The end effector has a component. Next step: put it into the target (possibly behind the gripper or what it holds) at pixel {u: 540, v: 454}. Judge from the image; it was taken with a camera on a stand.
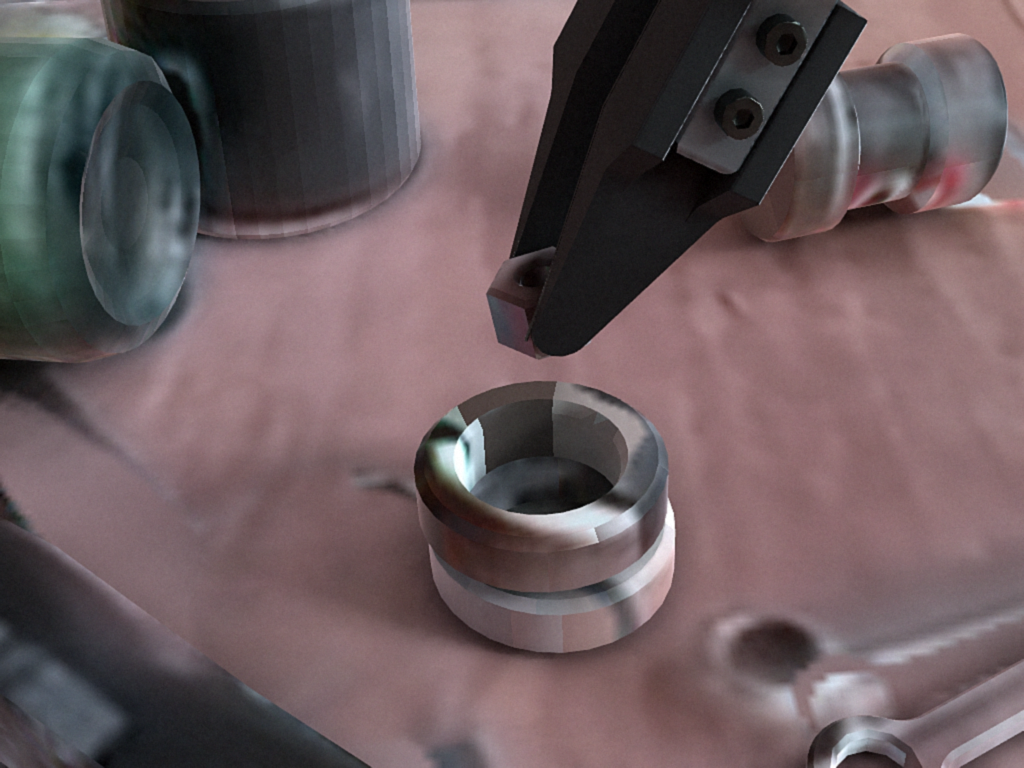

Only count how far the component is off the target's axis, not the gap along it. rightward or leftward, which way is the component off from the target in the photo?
rightward
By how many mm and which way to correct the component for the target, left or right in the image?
2.3 mm left
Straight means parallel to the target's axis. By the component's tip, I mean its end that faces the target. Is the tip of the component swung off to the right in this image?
Yes.
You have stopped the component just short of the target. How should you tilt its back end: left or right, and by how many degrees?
Right, 9°
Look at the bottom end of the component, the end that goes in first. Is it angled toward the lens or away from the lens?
toward
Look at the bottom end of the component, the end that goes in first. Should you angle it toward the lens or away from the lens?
away
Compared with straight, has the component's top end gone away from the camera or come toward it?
Away
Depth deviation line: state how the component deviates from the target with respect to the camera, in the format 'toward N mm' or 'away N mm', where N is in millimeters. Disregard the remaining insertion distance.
away 6.6 mm
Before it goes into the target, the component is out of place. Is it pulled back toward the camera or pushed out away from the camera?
Pushed out
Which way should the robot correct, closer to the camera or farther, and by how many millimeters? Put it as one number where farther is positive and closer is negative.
-6.6 mm
